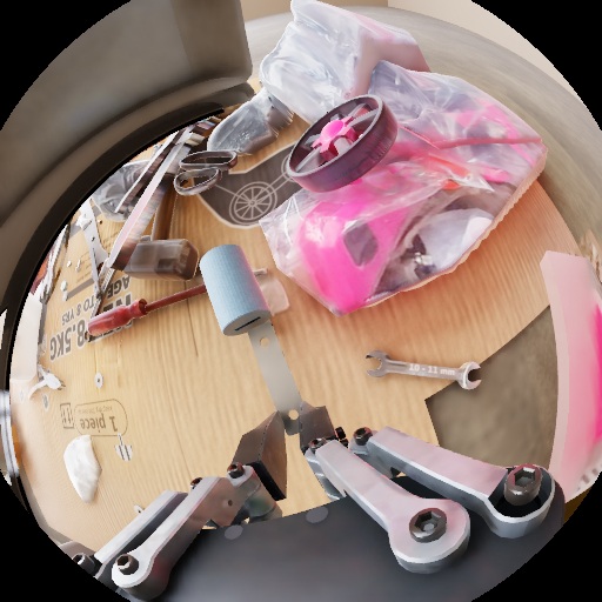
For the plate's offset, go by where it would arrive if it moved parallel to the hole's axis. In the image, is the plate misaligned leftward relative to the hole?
No
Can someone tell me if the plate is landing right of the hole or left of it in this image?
It's landing right of it.
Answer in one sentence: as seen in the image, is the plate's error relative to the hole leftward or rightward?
Its error is rightward.
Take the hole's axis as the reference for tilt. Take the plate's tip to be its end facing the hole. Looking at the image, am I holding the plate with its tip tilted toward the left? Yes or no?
No
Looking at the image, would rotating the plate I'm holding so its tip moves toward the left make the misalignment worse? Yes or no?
No
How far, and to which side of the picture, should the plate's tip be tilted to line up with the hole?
3.9° to the left
